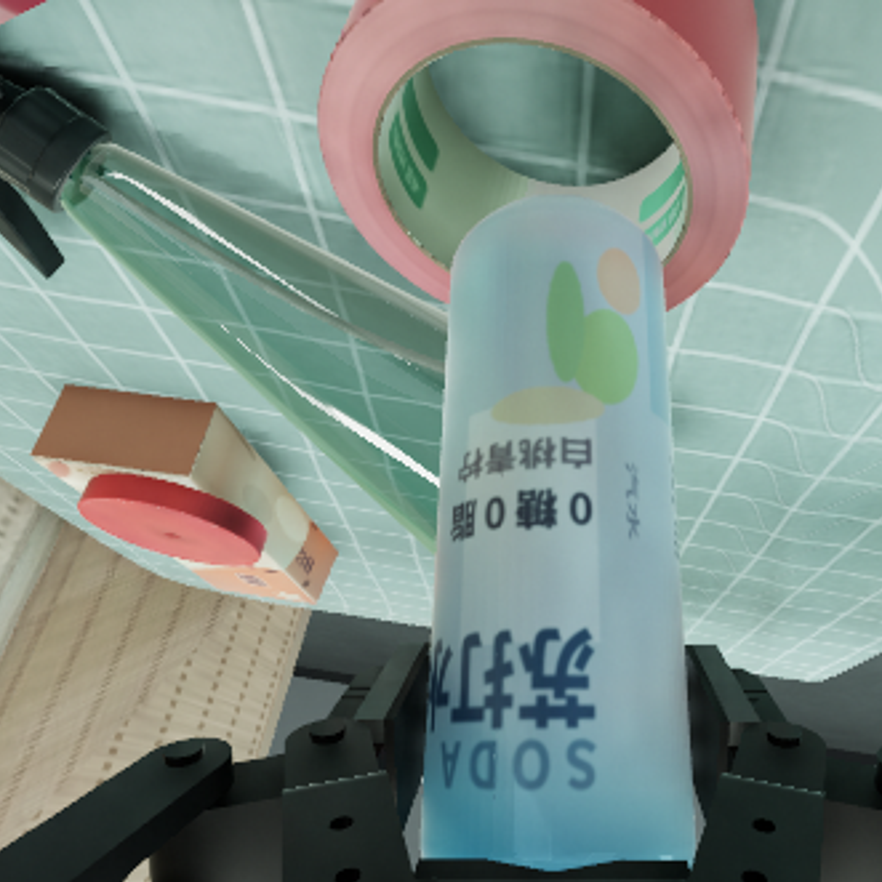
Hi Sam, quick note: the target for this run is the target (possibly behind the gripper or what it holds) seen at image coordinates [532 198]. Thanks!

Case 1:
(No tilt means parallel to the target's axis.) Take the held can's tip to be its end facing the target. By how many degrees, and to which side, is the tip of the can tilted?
10° to the left
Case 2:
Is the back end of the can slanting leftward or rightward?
It slants rightward.
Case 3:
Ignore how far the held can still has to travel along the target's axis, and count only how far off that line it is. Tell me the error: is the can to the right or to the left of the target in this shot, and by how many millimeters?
To the right, 8.8 millimeters
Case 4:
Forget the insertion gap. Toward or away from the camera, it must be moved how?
Toward the camera
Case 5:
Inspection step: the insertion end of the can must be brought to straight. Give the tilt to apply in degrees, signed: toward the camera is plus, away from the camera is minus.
-4°
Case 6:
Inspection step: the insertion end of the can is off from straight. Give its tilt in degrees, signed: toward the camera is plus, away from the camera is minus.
4°
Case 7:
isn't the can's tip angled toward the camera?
yes
